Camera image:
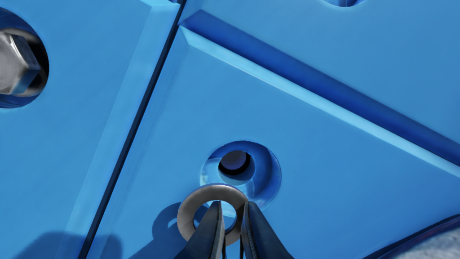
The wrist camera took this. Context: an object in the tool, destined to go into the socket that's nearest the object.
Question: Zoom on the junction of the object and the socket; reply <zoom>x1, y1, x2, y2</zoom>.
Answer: <zoom>110, 49, 320, 259</zoom>
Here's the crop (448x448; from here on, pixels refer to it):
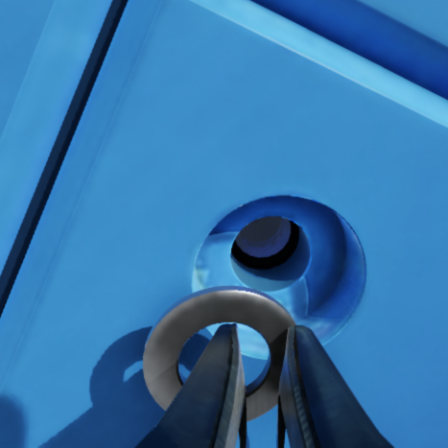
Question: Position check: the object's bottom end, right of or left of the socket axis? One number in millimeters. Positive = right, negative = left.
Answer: -15.1
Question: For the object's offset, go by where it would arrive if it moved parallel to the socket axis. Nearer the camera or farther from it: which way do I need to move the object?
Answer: Nearer the camera.
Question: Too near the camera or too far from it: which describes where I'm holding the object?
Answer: Too far from it.
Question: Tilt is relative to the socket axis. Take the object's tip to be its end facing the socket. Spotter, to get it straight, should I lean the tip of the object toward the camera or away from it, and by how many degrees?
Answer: Away from the camera, 4.5°
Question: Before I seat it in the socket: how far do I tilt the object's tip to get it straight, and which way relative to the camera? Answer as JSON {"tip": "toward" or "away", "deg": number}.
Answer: {"tip": "away", "deg": 4.5}
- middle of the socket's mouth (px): [281, 279]
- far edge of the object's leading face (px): [239, 415]
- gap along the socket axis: 19.3 mm
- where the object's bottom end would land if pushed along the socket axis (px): [219, 306]
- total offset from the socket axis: 15.4 mm
